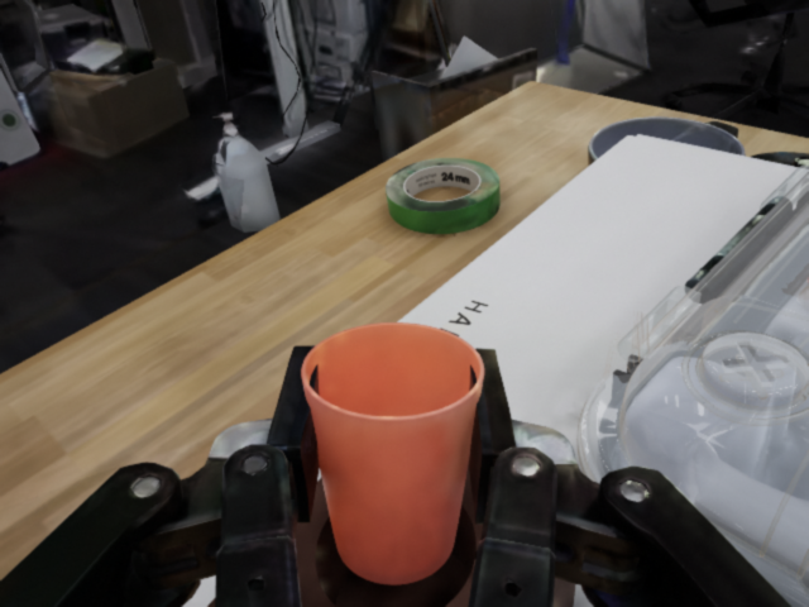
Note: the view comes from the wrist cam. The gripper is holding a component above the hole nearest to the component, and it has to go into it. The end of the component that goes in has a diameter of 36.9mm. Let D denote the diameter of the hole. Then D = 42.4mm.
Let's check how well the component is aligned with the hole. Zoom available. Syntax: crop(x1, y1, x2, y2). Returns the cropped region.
crop(160, 197, 570, 607)
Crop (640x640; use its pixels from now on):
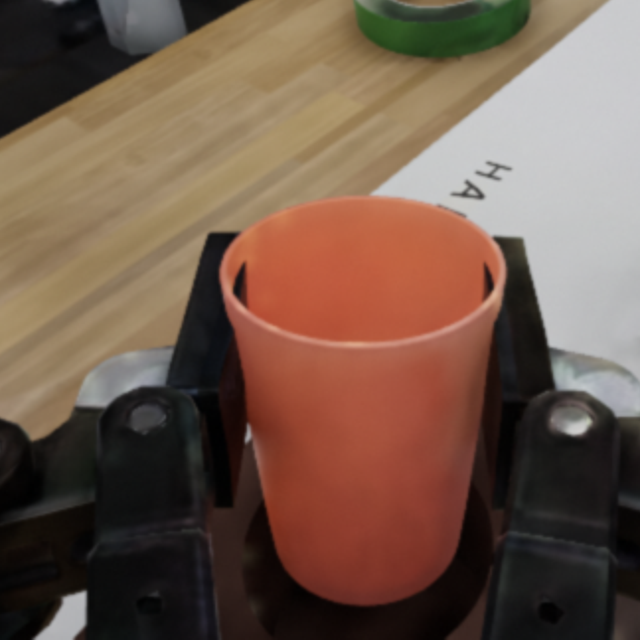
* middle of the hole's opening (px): x=366, y=543
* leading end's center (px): x=367, y=535
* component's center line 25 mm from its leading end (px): x=366, y=413
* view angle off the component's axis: 45°
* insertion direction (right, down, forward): [0.10, 0.79, 0.61]
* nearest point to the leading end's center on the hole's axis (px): x=364, y=531
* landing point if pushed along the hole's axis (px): x=369, y=547
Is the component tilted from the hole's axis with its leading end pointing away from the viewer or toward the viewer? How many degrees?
11° toward
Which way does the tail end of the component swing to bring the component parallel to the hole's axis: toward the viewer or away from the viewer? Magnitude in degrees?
11° toward
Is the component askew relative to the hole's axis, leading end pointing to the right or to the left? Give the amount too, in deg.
7° left
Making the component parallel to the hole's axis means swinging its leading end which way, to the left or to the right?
right
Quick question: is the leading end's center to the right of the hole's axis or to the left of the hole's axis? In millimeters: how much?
0.4 mm right
